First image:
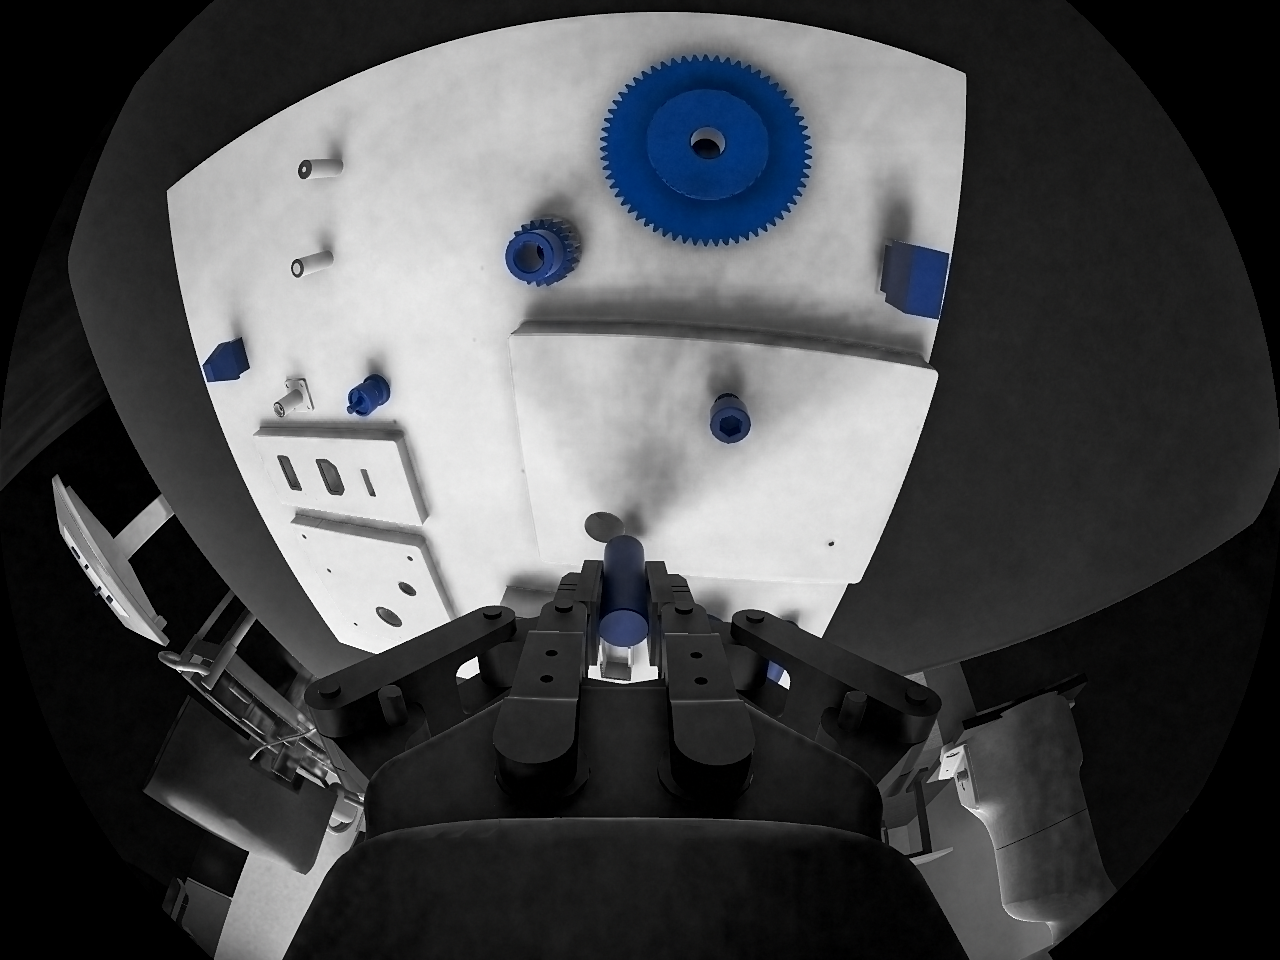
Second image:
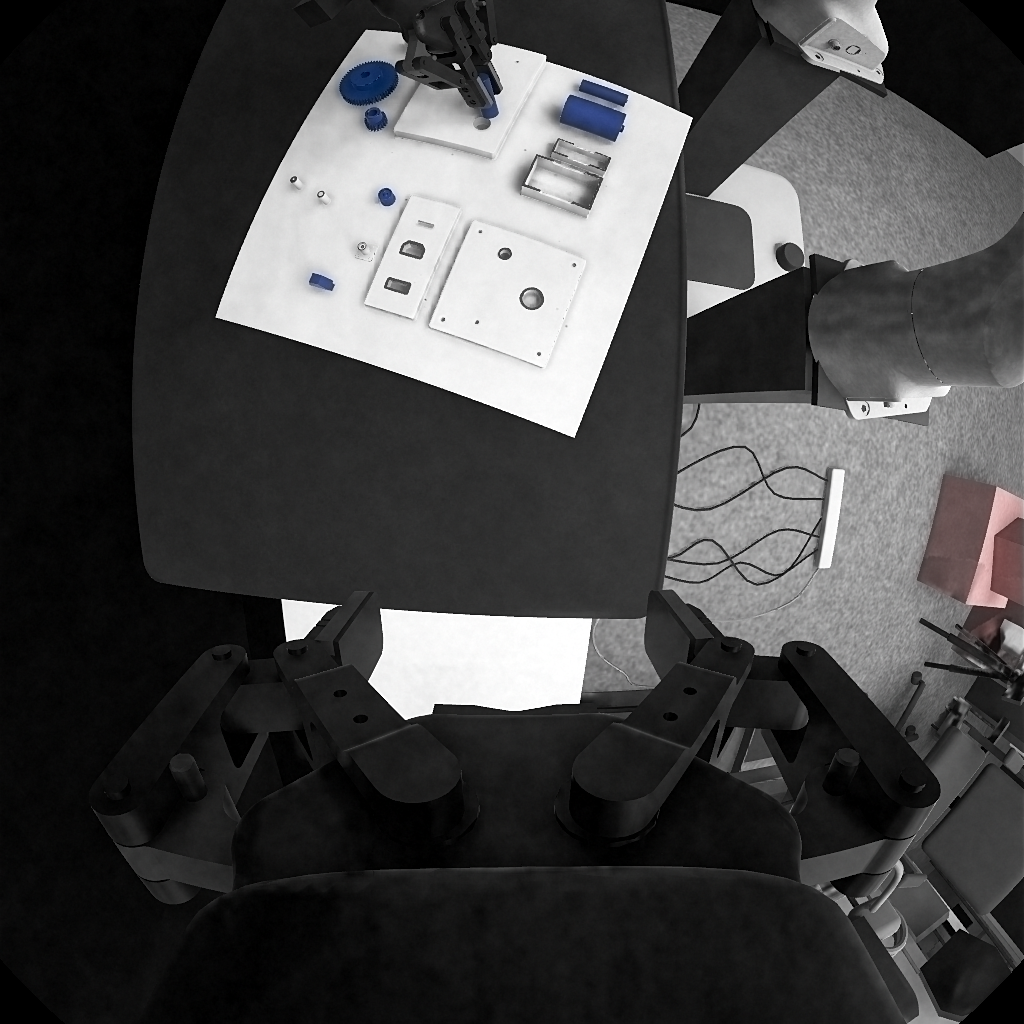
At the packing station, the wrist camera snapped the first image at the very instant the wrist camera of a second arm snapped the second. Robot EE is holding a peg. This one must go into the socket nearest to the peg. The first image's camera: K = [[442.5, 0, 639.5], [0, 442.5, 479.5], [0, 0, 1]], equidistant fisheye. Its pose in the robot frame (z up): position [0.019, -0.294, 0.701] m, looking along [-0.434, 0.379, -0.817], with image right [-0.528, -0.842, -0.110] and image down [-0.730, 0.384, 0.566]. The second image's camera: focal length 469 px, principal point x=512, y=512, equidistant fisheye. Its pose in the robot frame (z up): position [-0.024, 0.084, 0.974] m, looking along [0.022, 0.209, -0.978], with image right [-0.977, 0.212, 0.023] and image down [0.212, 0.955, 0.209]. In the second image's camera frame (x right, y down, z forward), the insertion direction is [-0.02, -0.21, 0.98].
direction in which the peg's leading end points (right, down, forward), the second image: [0.16, 0.00, 0.99]
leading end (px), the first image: x=624, y=552
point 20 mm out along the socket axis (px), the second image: x=481, y=112
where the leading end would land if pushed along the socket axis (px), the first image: x=626, y=539
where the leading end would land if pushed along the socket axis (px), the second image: x=490, y=118
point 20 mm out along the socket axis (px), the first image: x=595, y=562

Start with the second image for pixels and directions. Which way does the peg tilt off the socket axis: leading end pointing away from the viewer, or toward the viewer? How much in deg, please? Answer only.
13 degrees toward

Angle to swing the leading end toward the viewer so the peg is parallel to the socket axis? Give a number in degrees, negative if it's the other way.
-13
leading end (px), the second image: x=490, y=113
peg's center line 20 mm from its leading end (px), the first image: x=623, y=579
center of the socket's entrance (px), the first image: x=604, y=528

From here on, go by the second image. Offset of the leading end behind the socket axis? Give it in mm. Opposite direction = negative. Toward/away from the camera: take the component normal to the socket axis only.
6
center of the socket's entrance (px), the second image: x=481, y=123

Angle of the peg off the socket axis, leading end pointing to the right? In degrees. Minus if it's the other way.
10

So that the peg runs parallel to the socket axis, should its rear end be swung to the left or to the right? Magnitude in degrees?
10 degrees right
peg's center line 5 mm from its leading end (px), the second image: x=489, y=110

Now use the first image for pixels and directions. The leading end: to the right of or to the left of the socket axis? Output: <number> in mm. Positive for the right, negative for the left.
10

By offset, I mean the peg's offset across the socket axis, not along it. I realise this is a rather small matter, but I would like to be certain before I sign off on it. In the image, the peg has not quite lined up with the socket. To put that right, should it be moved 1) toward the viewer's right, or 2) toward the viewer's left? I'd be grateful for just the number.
2
